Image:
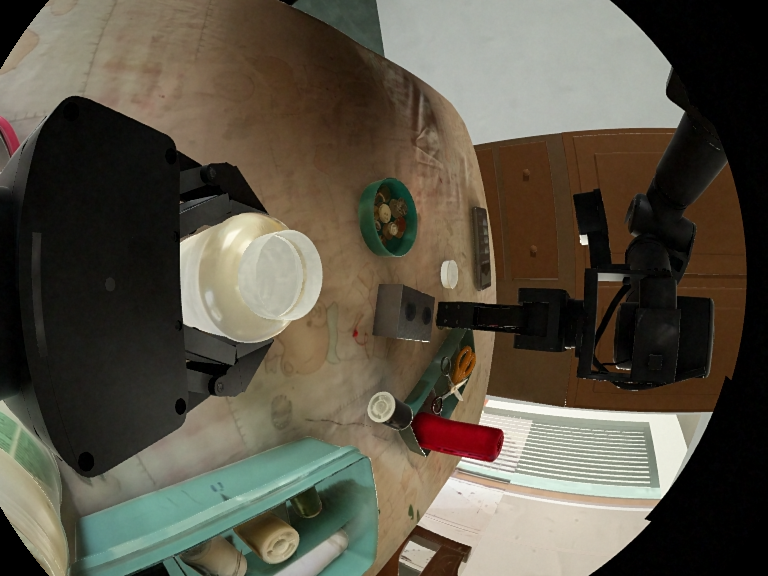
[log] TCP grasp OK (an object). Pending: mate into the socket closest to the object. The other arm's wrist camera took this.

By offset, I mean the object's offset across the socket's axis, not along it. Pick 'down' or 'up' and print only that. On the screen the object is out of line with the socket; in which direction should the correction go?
up
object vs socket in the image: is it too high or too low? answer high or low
low
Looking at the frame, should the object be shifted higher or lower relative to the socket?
Higher
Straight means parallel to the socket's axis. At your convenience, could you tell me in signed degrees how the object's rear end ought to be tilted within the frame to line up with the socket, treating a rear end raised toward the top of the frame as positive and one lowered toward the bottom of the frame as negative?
-8.7°
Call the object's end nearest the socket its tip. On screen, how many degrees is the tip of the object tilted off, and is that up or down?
8.7°, down
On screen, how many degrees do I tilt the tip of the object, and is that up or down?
8.7°, up
